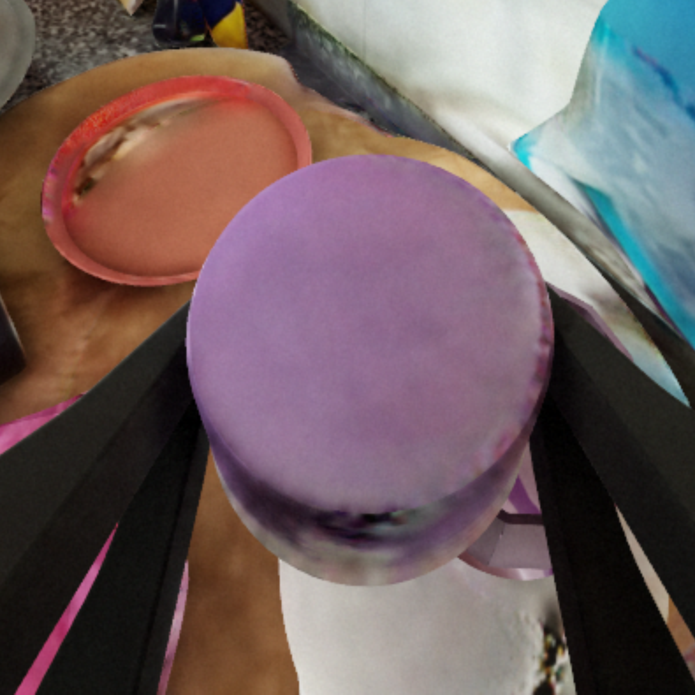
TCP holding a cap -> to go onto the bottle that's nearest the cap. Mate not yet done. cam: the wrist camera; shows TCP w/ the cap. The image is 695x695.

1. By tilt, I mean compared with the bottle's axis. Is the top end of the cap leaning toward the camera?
Yes
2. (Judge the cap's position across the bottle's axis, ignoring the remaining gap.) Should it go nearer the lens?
No
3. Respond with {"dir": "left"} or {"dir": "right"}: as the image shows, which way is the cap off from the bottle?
{"dir": "left"}
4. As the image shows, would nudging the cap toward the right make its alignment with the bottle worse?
No
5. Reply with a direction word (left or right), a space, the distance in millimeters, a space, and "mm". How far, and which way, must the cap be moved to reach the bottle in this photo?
right 24.6 mm
